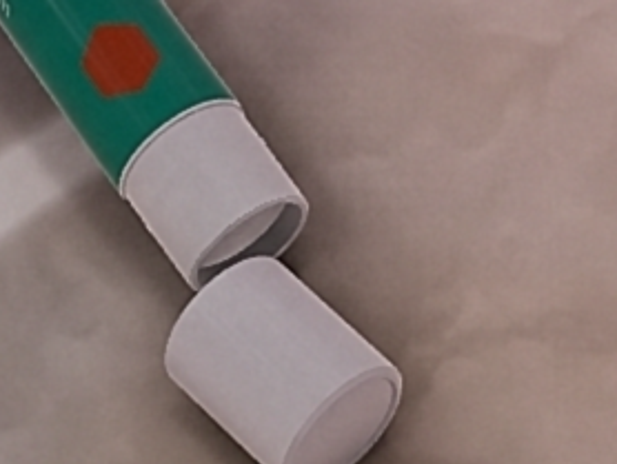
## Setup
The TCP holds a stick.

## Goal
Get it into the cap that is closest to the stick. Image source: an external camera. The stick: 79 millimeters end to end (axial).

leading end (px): (250, 247)
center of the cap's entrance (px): (226, 321)
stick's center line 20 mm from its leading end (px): (165, 130)
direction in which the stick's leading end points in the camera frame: [0.53, 0.80, -0.28]
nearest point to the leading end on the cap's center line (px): (197, 294)
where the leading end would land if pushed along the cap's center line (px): (279, 273)

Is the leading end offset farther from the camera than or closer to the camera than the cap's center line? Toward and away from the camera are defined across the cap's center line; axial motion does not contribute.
farther

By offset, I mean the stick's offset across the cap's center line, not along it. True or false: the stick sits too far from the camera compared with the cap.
True

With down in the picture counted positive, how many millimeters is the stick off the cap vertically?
-8.8 mm

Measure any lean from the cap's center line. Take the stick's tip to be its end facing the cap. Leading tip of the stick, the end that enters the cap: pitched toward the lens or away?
Away

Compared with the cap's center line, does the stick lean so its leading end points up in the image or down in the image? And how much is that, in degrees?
11.0° down

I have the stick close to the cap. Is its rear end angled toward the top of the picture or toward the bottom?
Top
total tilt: 13.7°
